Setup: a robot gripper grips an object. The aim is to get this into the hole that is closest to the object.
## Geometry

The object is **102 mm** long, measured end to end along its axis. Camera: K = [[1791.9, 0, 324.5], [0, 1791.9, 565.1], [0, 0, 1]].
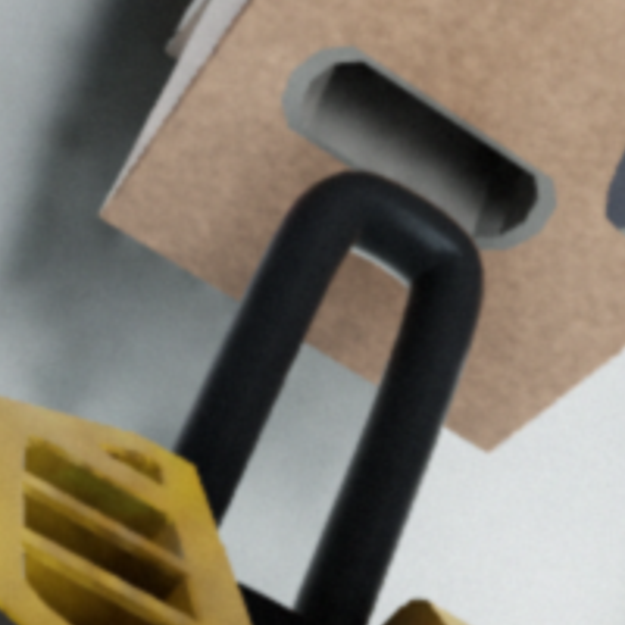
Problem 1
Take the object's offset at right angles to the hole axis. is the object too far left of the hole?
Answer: no
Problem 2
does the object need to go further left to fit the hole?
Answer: yes
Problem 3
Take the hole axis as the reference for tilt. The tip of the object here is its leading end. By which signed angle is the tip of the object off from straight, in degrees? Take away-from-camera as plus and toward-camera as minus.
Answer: -13°
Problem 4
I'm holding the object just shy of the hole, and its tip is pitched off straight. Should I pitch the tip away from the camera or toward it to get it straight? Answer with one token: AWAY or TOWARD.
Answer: AWAY
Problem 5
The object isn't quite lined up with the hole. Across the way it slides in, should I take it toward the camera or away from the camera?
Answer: toward
